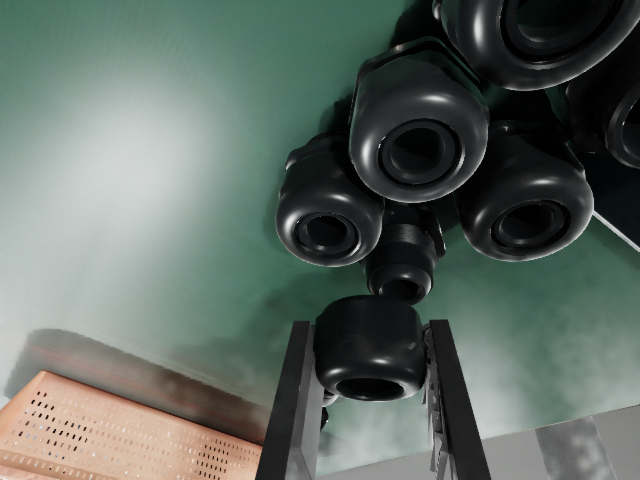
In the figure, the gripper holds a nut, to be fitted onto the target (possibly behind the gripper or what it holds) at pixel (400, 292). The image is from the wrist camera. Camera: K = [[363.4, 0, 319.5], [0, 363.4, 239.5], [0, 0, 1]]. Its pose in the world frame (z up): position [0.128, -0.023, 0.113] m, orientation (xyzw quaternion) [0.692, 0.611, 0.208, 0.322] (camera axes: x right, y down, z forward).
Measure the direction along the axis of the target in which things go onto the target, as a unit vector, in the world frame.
[0.00, 0.00, -1.00]
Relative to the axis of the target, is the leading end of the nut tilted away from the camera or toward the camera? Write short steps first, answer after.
Leading end at x=369, y=319
20 mm back along its center line: x=369, y=371
If it were straight, that would be at x=368, y=368
The difference has a component of 2.9 px away from the camera
At about 1.34 px/mm, that's 2.9 / 1.34 = 2.2 mm
Its tail end leans asin(2.2 / 20) = 6° that way, so its leading end points toward the camera
=> Toward
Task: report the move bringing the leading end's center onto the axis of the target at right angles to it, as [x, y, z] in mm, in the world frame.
[0.6, 12.2, 0.0]
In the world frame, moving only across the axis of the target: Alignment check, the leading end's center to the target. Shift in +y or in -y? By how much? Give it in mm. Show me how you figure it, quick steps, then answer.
Move right ≈ 12.2 mm, along [0.03, 1.00, 0.00]
Move away from the camera ≈ 0.3 mm, along [1.00, -0.03, 0.00]
y: 12.2 × 1.0 + 0.3 × -0.03 = 12.2 mm
=> +y, 12.2 mm
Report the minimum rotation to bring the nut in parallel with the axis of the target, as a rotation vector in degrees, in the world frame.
[0, -6, 0]
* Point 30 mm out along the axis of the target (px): x=404, y=362
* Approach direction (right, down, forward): [0.11, -0.70, 0.71]
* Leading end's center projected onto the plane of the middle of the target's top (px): x=369, y=292
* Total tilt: 6°
